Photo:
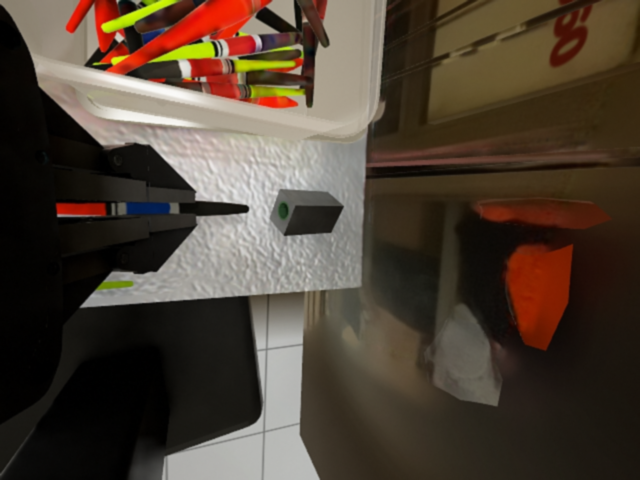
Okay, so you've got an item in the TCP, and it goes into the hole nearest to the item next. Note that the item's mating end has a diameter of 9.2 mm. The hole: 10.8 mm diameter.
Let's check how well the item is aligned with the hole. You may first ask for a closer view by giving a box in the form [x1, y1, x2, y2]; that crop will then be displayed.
[180, 140, 310, 270]
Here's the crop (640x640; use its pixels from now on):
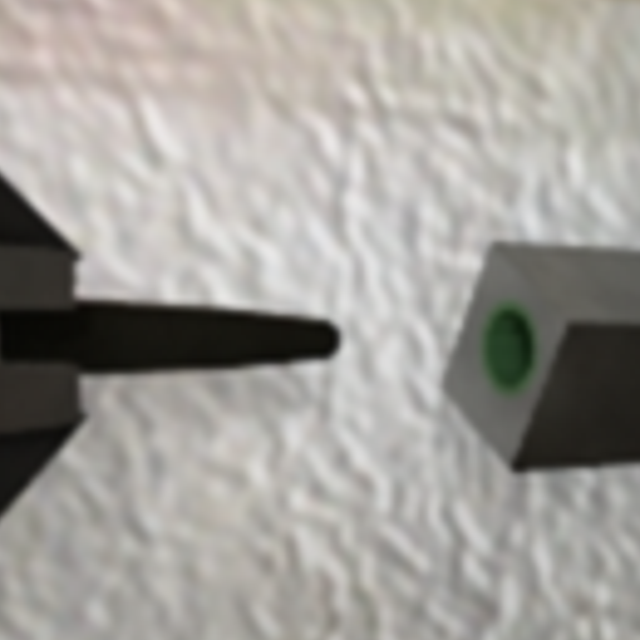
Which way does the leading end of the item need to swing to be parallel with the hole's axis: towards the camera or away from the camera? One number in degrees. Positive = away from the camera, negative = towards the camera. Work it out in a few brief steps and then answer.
If it were straight, the item would be seen about 60° from end-on
It's seen about 63° from end-on
Its rear end leans 63 - 60 = 3° away from the camera, so its leading end points towards the camera
Answer: 3
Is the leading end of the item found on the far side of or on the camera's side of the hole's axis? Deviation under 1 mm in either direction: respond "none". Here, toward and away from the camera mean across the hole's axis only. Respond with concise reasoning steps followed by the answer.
Leading end at x=335, y=339, hole at x=509, y=348
Gap along the axis ≈ 24.3 mm
Pushed straight in, it lands at x=491, y=340
Its miss has a component of 17.3 px away from the camera
Scale that way ≈ 4.25 px/mm
Offset = 17.3 / 4.25 = 4.1 mm
Answer: Far side
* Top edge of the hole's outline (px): x=508, y=308
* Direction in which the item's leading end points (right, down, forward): [0.76, -0.06, 0.64]
